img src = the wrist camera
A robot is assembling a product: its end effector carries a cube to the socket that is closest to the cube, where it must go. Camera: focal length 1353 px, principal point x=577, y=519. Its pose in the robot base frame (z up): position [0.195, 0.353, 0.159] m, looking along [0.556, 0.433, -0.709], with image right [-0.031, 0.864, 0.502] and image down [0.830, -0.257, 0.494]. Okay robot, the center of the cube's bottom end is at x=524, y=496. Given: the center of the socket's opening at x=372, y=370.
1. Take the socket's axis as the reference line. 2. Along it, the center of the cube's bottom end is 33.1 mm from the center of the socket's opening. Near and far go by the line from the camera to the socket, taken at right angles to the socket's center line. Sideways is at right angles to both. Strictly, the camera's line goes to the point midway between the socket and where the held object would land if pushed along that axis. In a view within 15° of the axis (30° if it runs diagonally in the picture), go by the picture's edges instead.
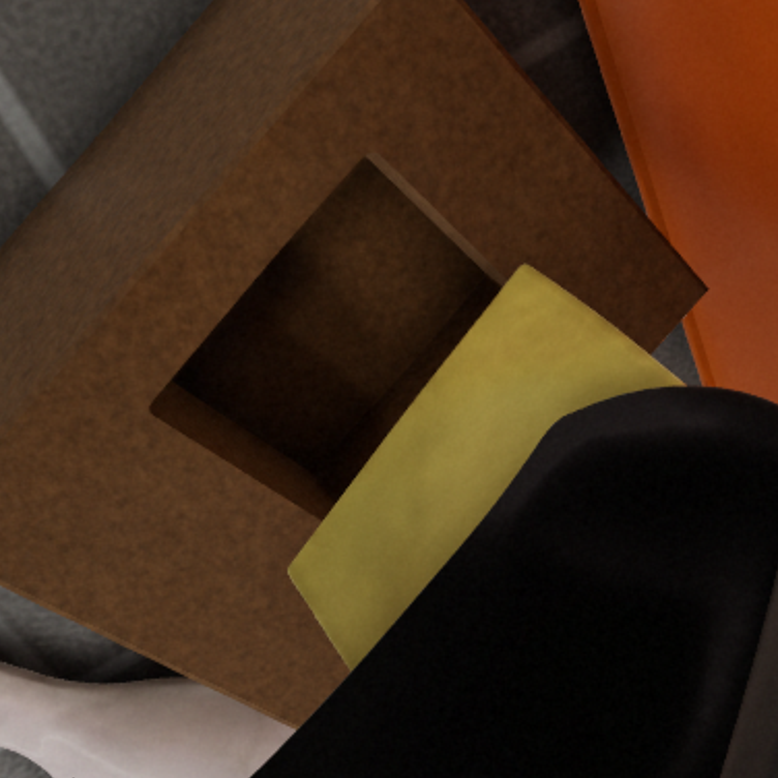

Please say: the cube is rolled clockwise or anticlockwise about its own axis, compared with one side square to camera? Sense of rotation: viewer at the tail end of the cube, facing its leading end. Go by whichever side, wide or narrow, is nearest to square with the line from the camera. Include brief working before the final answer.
Across its leading end, its midline runs from x=414, y=635 to x=635, y=354
Square to the camera, that would run from x=397, y=624 to x=650, y=369
So it's rolled about 9° anticlockwise
Final answer: anticlockwise
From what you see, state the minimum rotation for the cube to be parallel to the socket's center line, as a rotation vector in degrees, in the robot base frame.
[0, 1, 0]
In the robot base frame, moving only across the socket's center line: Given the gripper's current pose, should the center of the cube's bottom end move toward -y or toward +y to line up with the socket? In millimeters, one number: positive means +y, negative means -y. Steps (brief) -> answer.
Move to the right ≈ -2.1 mm, along [-0.59, 0.81, 0.00]
Move away from the viewer ≈ 0.3 mm, along [0.81, 0.59, 0.00]
y: -2.1 × 0.81 + 0.3 × 0.59 = -1.5 mm
Final answer: -1.5
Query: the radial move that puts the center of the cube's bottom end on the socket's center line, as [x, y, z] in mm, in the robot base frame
[1.5, -1.5, 0.0]
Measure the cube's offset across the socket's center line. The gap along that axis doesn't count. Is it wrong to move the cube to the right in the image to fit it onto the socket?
Yes
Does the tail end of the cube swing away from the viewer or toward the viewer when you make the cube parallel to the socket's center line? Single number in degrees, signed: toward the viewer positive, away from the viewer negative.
-1
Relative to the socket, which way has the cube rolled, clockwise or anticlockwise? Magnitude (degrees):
anticlockwise, 4°
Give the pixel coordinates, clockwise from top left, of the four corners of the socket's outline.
x=370, y=146, x=567, y=338, x=373, y=557, x=143, y=407
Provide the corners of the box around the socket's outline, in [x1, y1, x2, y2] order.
[143, 146, 567, 557]
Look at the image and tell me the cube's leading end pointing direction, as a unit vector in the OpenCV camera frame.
[-0.50, -0.48, 0.72]
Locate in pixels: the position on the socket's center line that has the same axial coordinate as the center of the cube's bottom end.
x=509, y=514
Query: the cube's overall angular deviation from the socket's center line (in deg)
1°
